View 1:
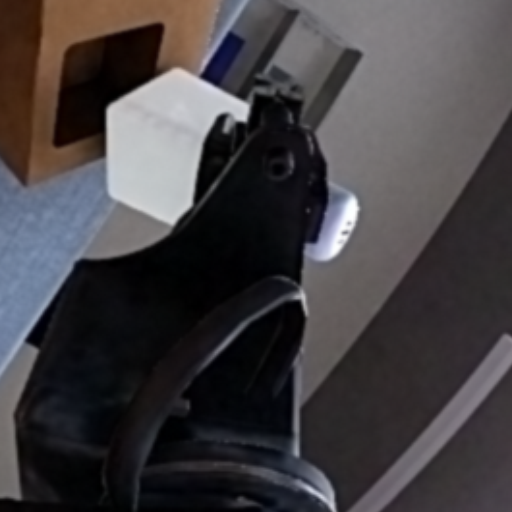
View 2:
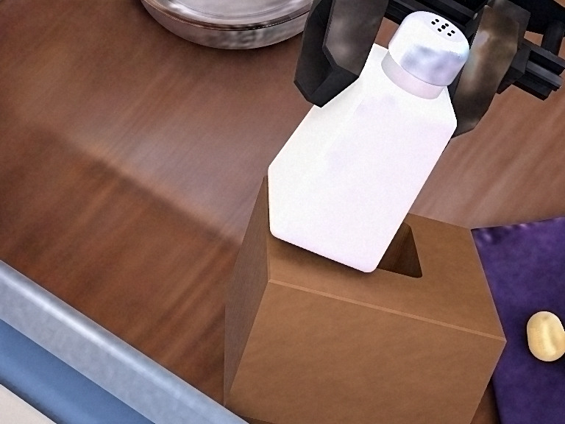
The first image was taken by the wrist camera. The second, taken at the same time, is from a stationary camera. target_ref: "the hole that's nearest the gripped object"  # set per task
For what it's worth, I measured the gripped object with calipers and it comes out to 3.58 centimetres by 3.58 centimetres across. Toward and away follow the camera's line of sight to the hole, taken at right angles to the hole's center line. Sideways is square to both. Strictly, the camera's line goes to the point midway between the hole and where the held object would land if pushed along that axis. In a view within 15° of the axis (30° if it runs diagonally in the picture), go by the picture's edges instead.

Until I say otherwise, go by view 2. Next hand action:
Swing the gripped object's rear end 11° left and 6° farther from the camera, pivoting on its leading end. Turn it 4° clockwise, as seen from its rear end. Shift the gripped object 14.2 mm right and 15.2 mm farther from the camera. Then push it straight in.
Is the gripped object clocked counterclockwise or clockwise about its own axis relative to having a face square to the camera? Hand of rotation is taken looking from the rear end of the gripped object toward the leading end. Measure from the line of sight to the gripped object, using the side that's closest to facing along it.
counterclockwise
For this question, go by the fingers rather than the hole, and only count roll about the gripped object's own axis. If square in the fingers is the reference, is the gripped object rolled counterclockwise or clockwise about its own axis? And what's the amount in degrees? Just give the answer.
7° counterclockwise
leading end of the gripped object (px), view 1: x=140, y=129
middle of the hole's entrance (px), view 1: x=109, y=85
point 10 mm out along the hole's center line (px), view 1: x=129, y=102
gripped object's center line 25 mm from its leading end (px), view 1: x=201, y=159
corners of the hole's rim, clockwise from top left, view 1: x=64, y=45, x=166, y=20, x=144, y=117, x=51, y=150
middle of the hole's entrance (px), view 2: x=360, y=236
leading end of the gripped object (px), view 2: x=317, y=223
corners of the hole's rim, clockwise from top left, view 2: x=301, y=194, x=410, y=223, x=423, y=280, x=306, y=250
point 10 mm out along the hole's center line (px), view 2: x=370, y=209
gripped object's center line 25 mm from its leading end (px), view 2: x=356, y=162
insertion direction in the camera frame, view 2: [-0.29, 0.86, 0.43]
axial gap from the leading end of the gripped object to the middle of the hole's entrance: 6.2 mm
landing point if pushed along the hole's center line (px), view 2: x=311, y=240
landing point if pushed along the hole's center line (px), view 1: x=128, y=118
